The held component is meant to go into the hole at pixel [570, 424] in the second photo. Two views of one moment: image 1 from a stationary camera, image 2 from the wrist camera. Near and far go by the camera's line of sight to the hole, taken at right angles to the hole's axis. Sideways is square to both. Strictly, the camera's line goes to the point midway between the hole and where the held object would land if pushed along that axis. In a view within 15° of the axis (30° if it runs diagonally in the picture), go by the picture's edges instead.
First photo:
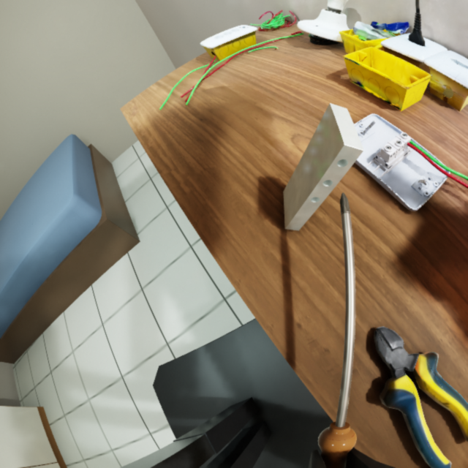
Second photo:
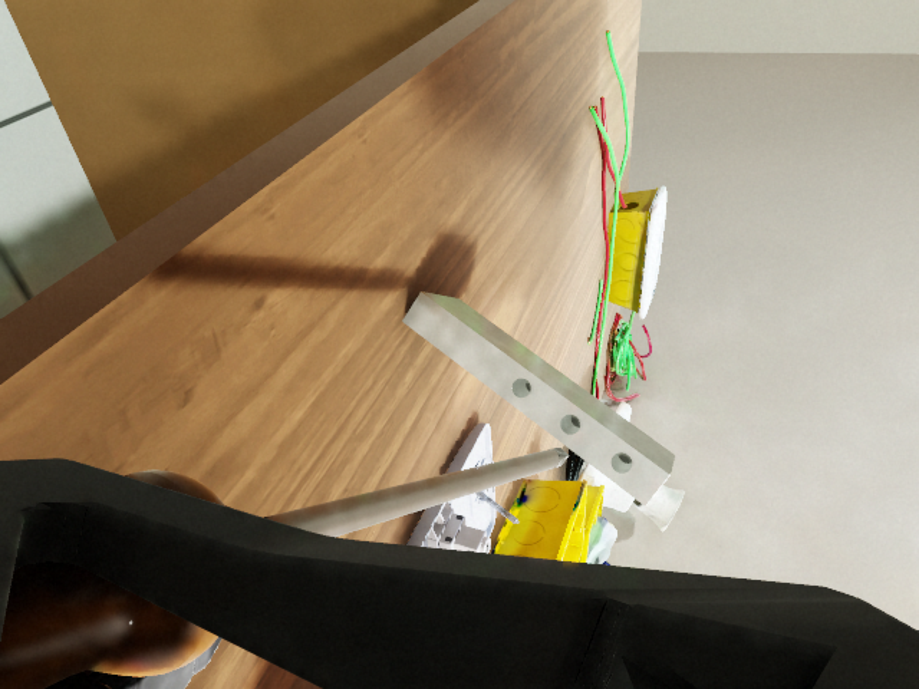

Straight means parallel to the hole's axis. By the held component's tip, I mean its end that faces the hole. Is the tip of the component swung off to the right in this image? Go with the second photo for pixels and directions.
Yes.
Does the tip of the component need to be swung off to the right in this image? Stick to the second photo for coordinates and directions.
No.
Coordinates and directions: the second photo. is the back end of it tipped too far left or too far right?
left
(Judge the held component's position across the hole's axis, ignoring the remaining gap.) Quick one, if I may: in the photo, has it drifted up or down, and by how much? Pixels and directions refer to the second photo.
Down, 8.8 mm
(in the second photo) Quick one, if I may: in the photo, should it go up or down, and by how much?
Up, 8.8 mm
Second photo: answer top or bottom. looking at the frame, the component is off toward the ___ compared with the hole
bottom
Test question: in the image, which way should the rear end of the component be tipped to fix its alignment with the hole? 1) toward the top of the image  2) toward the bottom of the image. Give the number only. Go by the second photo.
2
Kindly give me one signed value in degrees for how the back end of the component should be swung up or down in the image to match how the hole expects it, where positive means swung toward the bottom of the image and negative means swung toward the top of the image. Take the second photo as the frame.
+3.3°
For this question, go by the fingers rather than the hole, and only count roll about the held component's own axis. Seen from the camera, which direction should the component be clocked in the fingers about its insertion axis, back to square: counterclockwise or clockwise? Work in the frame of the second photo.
counterclockwise
